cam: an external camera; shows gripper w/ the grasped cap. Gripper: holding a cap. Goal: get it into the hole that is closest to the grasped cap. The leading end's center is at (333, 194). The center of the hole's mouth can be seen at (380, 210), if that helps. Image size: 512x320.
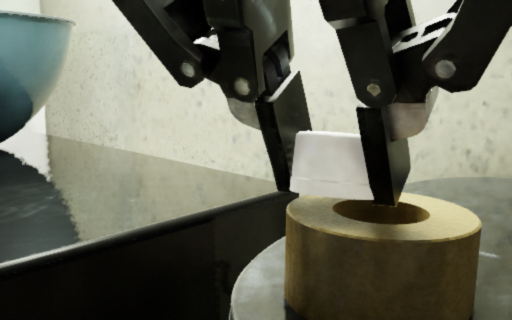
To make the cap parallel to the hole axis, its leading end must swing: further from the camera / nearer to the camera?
Further
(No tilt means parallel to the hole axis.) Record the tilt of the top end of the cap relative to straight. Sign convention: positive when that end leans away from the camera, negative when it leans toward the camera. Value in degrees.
10°
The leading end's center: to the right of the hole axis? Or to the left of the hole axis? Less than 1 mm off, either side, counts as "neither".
Left
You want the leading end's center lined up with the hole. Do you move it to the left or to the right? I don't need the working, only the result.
Right
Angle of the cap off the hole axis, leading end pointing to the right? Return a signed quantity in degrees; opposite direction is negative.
-2
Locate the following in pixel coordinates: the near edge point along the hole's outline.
(381, 224)
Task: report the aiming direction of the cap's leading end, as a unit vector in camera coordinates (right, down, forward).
[-0.09, 1.00, 0.01]
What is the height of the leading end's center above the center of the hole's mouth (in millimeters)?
4.3 mm
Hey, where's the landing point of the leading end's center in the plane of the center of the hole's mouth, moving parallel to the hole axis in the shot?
(333, 207)
